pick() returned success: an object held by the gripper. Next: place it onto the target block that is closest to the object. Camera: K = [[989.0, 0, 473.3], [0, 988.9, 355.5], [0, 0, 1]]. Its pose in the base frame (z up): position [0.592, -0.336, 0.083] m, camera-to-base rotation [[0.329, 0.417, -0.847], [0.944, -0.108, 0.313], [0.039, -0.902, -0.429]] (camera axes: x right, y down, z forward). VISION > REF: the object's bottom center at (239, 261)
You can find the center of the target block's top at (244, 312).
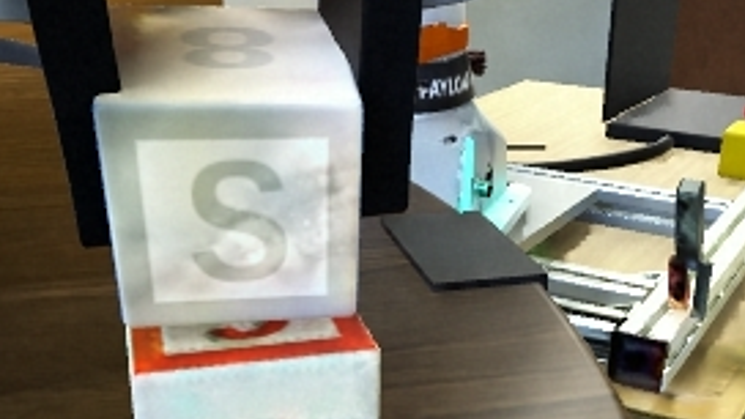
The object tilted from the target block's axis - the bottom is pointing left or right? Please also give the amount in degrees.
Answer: Left, 1°
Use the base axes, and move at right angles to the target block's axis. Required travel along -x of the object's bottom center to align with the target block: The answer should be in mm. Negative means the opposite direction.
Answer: -7.5
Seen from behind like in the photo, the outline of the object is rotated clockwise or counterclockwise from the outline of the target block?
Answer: clockwise
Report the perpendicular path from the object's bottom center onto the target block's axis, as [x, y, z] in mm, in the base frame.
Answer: [7.5, -0.6, 0.0]
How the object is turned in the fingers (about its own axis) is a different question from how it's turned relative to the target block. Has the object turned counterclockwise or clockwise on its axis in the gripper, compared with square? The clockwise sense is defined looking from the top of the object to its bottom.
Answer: Clockwise
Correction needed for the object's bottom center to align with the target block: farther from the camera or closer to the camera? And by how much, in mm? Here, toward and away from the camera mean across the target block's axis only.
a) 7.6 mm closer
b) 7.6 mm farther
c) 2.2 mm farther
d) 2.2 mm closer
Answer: a
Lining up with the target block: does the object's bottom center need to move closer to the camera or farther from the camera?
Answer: Closer
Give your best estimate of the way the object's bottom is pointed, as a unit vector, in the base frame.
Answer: [-0.24, 0.02, -0.97]
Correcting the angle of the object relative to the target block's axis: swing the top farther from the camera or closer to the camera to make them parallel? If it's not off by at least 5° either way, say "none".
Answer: Farther
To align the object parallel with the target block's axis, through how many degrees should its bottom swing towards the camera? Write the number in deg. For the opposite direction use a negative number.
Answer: +14
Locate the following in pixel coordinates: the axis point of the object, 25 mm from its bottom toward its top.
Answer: (229, 88)
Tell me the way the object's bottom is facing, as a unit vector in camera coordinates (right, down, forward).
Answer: [-0.10, 0.77, 0.63]
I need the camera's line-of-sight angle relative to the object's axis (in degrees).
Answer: 56°
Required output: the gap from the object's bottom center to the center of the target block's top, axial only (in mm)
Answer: 4.4 mm
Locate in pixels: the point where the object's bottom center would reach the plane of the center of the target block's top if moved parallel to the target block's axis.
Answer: (241, 291)
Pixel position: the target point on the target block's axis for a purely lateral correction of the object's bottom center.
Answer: (242, 281)
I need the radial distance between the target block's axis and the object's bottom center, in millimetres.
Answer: 7.6 mm
